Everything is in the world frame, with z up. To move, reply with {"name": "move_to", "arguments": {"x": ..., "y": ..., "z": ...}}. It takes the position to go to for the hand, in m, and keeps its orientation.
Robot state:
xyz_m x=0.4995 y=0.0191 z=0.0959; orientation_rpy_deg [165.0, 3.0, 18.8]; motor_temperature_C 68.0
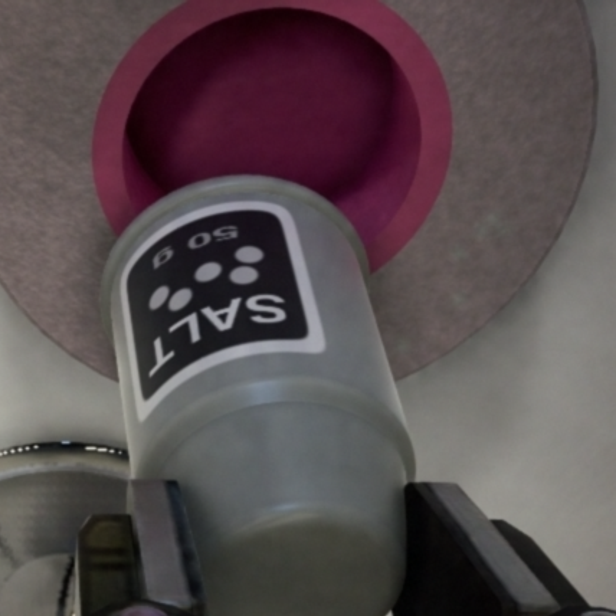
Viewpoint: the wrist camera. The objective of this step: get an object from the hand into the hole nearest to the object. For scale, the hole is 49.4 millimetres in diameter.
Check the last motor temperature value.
68.0 C
